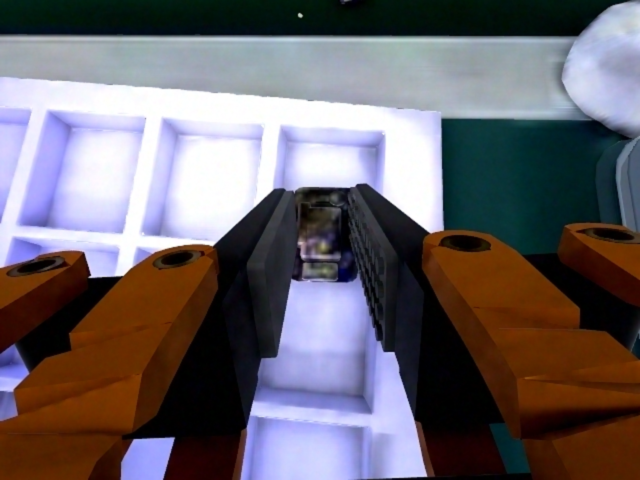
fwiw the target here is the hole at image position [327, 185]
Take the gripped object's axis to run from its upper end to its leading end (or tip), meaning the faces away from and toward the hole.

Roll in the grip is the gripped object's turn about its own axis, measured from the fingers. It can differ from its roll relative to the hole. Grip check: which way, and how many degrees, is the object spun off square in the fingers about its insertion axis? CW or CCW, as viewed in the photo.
CW 4.6°
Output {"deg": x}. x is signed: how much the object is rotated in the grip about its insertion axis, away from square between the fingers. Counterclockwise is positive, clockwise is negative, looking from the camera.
{"deg": -4.6}
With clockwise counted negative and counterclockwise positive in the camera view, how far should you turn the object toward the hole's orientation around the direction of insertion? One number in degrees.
-3.0°
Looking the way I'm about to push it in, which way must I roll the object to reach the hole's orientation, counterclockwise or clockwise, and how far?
Clockwise, 3.0°.
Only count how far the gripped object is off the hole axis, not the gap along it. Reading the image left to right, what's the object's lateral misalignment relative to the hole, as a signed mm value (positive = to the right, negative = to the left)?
-2 mm
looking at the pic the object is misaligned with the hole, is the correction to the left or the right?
to the right
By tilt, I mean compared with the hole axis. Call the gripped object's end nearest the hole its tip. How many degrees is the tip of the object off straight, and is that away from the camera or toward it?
8.8°, toward the camera
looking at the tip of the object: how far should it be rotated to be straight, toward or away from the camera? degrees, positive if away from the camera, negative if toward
+8.8°
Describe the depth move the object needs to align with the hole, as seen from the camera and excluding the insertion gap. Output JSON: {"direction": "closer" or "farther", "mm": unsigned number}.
{"direction": "farther", "mm": 22}
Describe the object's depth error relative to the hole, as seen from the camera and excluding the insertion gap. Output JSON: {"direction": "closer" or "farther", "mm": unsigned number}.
{"direction": "closer", "mm": 22}
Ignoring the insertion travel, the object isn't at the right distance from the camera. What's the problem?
It's too close to the camera.
